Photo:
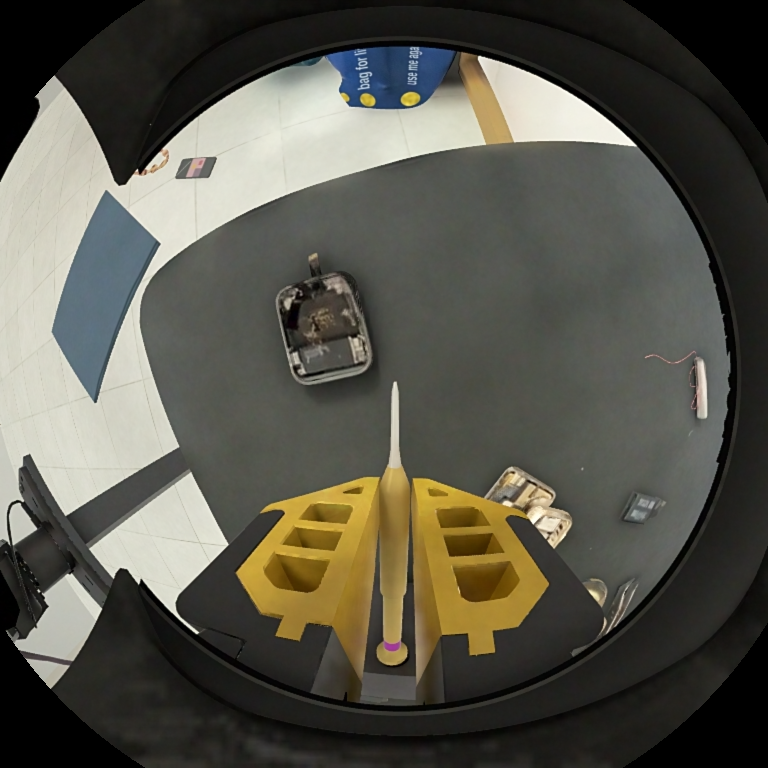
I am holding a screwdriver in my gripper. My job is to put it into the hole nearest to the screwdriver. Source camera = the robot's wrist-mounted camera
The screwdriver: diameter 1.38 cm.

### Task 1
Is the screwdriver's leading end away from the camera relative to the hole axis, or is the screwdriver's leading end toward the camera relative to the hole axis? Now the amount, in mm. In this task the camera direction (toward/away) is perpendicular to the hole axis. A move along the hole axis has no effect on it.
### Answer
toward, 4 mm
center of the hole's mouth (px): (394, 655)
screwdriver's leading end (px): (391, 654)
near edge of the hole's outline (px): (398, 666)
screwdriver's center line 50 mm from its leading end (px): (393, 588)
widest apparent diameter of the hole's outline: 31 px
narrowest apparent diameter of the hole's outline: 24 px
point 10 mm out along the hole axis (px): (391, 645)
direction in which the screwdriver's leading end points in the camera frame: [0.00, 0.99, 0.15]
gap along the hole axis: 7 mm
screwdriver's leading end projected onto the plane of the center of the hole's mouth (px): (394, 661)
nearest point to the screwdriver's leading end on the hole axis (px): (392, 648)
